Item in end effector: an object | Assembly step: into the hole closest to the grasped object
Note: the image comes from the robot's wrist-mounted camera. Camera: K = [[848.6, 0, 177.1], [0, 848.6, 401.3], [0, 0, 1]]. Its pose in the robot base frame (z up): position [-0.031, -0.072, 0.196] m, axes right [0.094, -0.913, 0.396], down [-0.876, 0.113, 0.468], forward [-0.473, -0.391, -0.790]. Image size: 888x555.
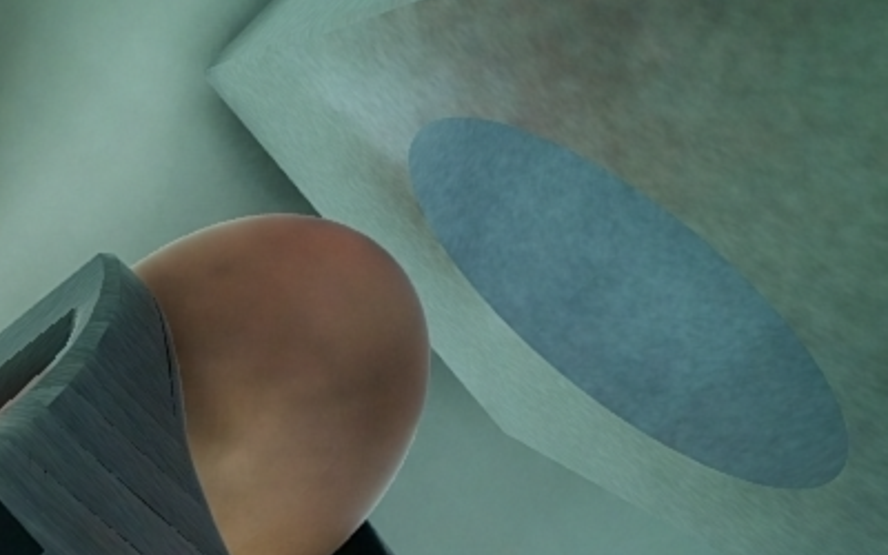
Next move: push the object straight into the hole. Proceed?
No. Move the object 17.9 mm toward the bottom of the picture and 20.1 mm nearer to the camera. Then push it straight in.

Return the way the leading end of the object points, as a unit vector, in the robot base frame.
[0.70, -0.71, 0.02]

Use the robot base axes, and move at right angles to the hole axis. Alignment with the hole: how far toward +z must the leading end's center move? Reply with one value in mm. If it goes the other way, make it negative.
26.8

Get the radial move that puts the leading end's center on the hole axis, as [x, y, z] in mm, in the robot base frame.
[1.4, 1.4, 26.8]

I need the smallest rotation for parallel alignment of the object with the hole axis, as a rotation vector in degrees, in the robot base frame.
[1, 1, 1]

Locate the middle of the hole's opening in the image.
(592, 309)

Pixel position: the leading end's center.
(390, 258)

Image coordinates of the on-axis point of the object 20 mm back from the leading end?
(264, 375)

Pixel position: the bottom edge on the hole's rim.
(792, 493)

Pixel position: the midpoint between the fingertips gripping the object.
(196, 454)

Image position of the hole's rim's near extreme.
(714, 249)

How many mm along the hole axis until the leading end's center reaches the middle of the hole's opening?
4.4 mm

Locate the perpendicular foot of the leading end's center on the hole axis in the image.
(556, 344)

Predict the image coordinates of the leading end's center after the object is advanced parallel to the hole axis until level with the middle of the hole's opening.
(417, 232)

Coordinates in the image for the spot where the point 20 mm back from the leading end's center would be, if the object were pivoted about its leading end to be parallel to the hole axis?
(267, 378)
